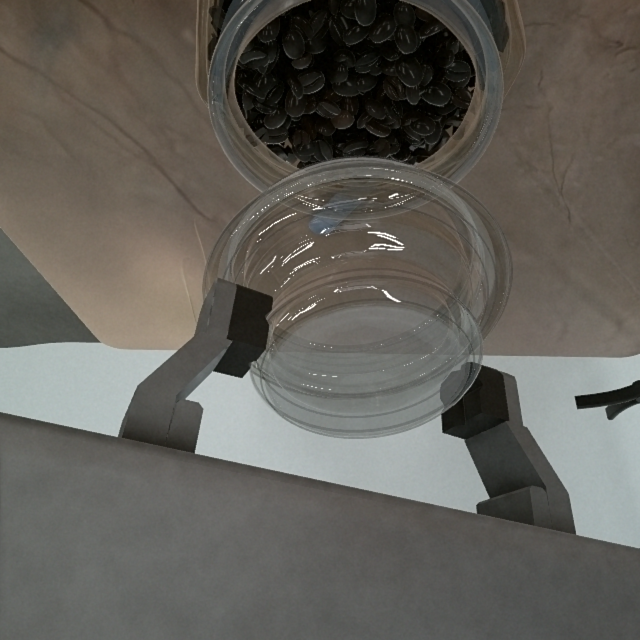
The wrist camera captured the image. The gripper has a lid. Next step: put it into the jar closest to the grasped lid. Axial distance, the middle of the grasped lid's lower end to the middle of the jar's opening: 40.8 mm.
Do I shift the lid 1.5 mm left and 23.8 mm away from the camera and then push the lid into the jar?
Not yet. That move goes the wrong way. Tilt the lid's back end 6° left and 15° away from the camera, pivoting on its leading end. Move the lid 1.5 mm left and 23.8 mm toward the camera. Then guide it straight in.
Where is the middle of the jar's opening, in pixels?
[352, 126]
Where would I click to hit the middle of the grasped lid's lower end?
[352, 268]
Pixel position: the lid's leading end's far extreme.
[352, 351]
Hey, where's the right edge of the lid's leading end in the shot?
[473, 263]
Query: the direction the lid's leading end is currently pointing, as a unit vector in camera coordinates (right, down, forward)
[-0.04, -0.69, 0.72]
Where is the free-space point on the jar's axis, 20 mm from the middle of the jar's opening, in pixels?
[350, 168]
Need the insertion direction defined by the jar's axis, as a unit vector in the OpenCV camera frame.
[0.05, -0.86, 0.51]
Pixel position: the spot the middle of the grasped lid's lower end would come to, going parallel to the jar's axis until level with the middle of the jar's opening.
[354, 179]
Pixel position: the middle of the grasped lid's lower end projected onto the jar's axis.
[349, 219]
